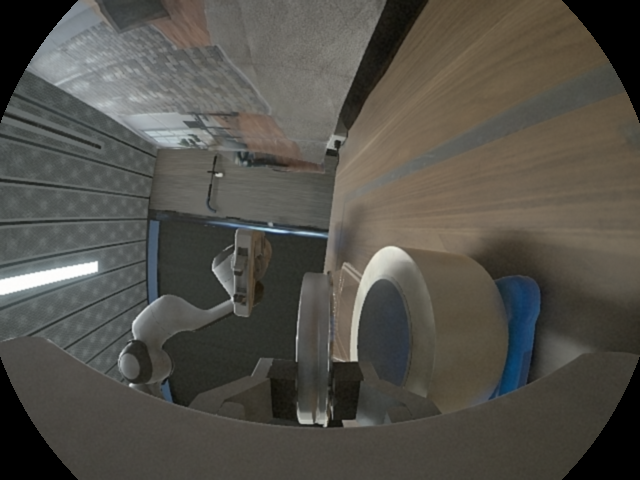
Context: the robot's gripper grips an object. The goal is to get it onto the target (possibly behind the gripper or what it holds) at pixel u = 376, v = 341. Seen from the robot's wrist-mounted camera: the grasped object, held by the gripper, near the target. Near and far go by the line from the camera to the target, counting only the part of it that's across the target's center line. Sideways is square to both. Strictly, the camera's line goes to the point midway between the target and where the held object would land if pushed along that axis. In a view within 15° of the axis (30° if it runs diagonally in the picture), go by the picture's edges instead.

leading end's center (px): [328, 348]
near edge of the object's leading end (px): [335, 351]
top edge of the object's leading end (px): [329, 273]
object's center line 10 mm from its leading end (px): [309, 348]
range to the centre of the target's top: 14.6 cm
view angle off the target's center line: 67 degrees
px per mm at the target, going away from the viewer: 0.6
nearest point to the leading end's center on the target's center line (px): [326, 340]
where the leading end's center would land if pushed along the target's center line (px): [380, 349]

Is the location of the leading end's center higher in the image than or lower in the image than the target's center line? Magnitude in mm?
4.5 mm lower

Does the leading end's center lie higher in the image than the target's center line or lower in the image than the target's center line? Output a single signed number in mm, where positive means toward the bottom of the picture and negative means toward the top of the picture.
4.5

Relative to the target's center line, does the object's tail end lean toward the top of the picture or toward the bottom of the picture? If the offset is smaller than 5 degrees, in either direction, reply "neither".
neither

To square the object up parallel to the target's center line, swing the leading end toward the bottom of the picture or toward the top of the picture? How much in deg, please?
1 degree down

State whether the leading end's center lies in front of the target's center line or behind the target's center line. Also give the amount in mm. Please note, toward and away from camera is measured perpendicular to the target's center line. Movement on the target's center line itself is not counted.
6.0 mm in front

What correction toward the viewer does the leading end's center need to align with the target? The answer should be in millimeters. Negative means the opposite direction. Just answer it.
-6.0

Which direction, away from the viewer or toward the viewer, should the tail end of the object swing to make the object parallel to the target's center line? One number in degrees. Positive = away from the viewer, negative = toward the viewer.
-8

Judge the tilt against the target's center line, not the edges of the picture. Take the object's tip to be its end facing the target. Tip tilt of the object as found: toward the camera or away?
As found, the tip is tilted 8° toward the camera.
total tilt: 8 degrees
